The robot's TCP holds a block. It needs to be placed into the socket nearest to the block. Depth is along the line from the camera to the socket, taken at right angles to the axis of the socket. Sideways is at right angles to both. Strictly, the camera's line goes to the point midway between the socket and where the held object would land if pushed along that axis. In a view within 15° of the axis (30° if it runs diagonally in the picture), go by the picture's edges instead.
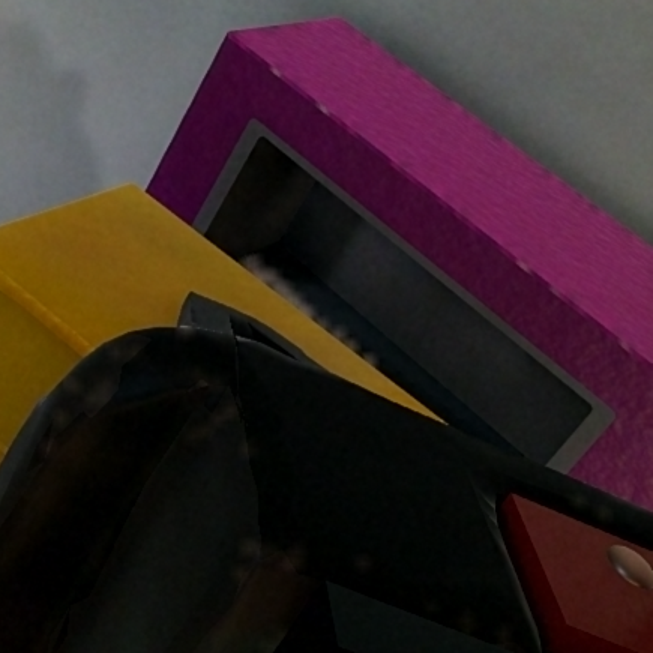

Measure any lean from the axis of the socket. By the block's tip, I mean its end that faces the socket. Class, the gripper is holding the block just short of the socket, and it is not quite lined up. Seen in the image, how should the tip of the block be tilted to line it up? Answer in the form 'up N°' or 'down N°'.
down 4°

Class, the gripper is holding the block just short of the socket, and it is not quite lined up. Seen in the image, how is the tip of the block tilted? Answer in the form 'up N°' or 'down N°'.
up 4°

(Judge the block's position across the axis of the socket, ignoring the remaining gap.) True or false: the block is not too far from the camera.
True

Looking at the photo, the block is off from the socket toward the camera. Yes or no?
Yes

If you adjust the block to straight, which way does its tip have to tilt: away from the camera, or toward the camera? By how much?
Toward the camera, 8 degrees

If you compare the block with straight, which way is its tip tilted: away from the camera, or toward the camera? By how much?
Away from the camera, 8 degrees

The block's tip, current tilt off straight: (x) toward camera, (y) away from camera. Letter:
y
